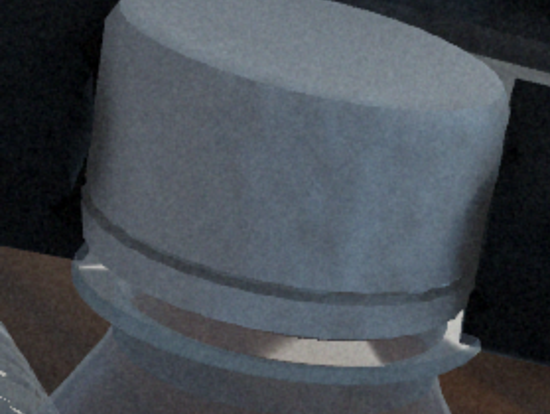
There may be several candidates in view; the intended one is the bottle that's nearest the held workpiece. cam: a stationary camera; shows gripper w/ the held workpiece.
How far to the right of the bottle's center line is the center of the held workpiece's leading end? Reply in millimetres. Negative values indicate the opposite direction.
-0.7
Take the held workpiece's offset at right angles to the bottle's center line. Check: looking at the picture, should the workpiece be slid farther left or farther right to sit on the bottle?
Farther right
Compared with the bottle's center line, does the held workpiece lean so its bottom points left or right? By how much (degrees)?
left, 0.5°
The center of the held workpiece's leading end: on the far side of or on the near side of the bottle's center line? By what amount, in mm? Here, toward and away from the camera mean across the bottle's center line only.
far side, 0.4 mm
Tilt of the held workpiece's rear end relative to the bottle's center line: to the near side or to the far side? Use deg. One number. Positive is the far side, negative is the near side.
-0.9
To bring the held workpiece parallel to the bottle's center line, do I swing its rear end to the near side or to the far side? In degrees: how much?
far side, 0.9°
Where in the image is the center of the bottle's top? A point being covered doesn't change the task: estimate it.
[292, 273]
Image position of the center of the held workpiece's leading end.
[285, 256]
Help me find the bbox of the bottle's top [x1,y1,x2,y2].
[75, 200, 489, 359]
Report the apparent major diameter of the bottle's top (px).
418 px
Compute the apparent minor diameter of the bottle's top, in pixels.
147 px
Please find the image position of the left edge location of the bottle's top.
[77, 236]
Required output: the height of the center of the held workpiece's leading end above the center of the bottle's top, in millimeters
1.3 mm
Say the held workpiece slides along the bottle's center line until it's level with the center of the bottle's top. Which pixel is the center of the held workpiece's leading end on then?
[283, 270]
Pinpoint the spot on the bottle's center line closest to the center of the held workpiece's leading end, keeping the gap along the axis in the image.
[294, 259]
